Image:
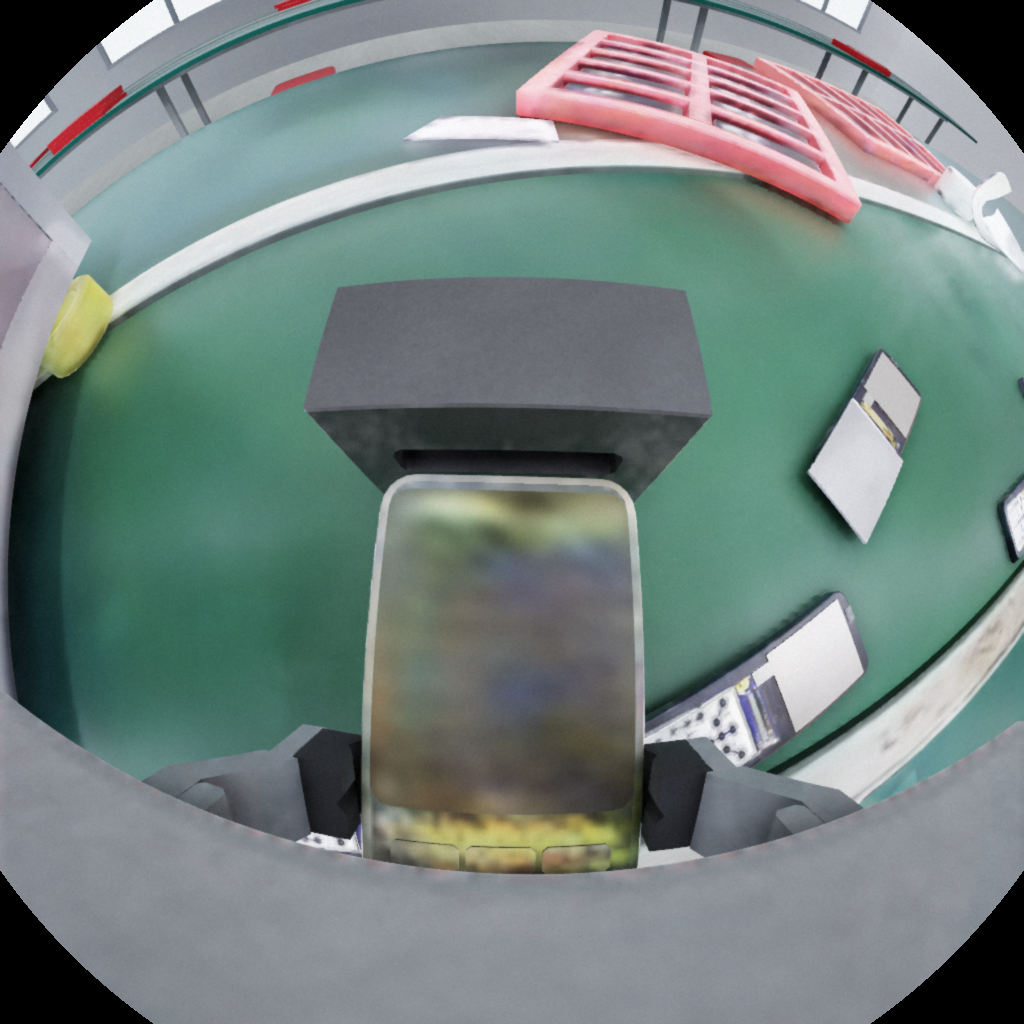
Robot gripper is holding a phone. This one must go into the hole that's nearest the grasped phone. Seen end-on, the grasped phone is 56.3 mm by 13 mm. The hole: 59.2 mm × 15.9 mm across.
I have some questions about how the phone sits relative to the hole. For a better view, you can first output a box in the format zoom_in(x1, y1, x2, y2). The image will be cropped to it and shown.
zoom_in(160, 400, 780, 1020)
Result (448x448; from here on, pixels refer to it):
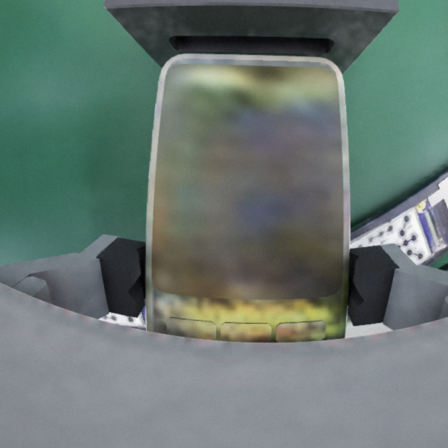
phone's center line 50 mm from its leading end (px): (248, 225)
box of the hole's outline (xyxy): [165, 35, 337, 54]
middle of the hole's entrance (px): (251, 44)
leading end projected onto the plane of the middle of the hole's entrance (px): (252, 32)
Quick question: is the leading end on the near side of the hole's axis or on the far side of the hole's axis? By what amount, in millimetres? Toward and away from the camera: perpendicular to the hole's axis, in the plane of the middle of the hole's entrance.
near side, 11.4 mm
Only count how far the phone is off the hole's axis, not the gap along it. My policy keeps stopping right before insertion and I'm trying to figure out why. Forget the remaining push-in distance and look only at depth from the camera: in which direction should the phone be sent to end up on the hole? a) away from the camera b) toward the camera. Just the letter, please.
a
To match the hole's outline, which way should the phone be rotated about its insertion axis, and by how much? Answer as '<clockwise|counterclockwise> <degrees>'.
counterclockwise 1.6
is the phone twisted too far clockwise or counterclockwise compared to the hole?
clockwise
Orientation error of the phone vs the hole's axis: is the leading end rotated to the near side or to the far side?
far side
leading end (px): (252, 59)
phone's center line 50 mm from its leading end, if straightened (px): (247, 222)
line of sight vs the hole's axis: 68.5 deg
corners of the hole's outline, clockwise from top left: (165, 35), (337, 38), (327, 54), (176, 51)
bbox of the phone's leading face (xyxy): [171, 50, 333, 69]
